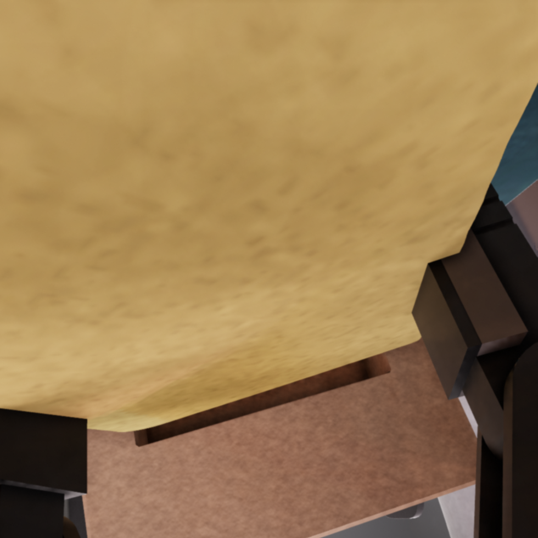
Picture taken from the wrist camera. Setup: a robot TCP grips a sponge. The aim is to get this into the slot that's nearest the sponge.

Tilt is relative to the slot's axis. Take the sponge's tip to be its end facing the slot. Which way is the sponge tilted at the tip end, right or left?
Right
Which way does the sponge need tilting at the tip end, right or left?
Left
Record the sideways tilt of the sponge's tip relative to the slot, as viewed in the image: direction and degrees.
Right, 13°
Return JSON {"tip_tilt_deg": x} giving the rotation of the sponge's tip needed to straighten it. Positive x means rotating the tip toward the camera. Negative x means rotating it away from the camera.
{"tip_tilt_deg": 6}
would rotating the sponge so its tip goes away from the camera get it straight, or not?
no
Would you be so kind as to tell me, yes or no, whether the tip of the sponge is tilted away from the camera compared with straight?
Yes
